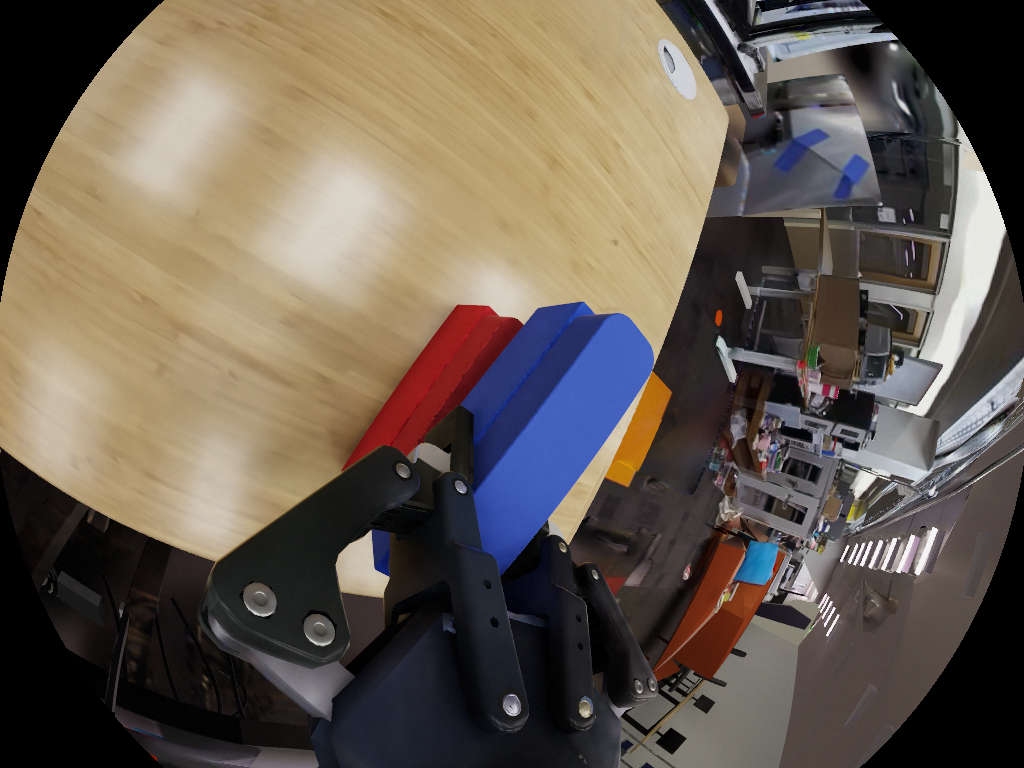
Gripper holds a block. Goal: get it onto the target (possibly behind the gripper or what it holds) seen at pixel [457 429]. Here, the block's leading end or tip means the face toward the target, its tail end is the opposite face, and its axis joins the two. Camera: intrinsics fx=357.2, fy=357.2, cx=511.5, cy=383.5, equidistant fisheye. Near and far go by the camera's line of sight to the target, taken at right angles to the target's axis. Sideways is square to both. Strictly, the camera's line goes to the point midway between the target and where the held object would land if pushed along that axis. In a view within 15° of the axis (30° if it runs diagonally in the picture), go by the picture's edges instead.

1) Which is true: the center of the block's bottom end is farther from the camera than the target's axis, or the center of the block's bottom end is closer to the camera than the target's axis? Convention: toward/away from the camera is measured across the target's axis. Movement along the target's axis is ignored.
Farther
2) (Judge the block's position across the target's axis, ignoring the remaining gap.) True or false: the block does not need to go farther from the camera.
True
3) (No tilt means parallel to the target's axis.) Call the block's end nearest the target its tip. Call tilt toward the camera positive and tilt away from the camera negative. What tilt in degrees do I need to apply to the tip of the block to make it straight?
+13°
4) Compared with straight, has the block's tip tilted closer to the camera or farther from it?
Farther from the camera.
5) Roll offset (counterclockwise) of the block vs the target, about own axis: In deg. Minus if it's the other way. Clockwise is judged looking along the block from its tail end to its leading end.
-2
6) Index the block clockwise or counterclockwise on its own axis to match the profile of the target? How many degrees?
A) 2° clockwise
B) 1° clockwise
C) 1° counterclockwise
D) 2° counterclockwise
D
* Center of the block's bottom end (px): (478, 434)
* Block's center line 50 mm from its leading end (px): (523, 472)
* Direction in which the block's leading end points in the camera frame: [-0.38, -0.12, 0.92]
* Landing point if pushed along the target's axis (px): (465, 425)
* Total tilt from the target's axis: 14°
